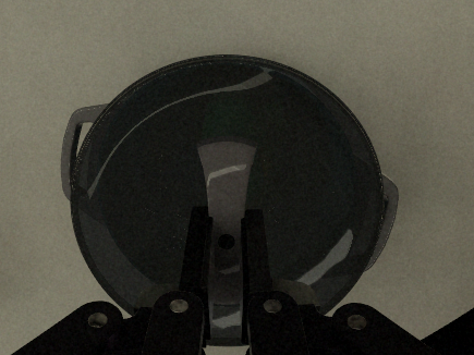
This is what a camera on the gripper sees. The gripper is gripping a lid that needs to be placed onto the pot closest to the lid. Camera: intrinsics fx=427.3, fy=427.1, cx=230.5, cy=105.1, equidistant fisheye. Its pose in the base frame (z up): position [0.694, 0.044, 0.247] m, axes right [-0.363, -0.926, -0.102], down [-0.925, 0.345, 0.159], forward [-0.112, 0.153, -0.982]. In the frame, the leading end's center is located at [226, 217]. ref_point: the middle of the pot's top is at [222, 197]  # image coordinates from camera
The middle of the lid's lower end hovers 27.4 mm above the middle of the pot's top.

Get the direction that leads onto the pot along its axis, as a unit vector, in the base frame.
[0.00, 0.00, -1.00]
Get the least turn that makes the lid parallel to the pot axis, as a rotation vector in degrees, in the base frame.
[-6, 1, 0]
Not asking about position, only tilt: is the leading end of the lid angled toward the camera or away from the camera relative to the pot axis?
Away
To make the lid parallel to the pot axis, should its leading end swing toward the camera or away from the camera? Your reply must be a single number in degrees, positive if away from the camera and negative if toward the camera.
-3
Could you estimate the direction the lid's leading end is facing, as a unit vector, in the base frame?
[0.02, 0.10, -0.99]
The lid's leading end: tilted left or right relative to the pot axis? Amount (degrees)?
5° left
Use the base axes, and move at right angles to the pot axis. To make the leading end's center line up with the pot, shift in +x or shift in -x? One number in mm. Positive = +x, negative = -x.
-1
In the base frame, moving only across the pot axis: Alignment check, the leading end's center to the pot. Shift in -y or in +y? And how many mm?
6 mm +y
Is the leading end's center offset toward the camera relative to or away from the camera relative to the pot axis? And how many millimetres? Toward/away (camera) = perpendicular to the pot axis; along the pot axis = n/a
5 mm toward
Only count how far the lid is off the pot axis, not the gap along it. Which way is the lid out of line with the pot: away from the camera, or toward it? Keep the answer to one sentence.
It is out of line toward the camera.
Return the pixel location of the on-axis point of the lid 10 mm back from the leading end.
[226, 229]
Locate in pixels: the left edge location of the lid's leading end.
[74, 172]
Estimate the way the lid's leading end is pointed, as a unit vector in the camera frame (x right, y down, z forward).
[0.00, -0.14, 0.99]
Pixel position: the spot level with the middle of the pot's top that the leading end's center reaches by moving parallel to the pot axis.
[234, 190]
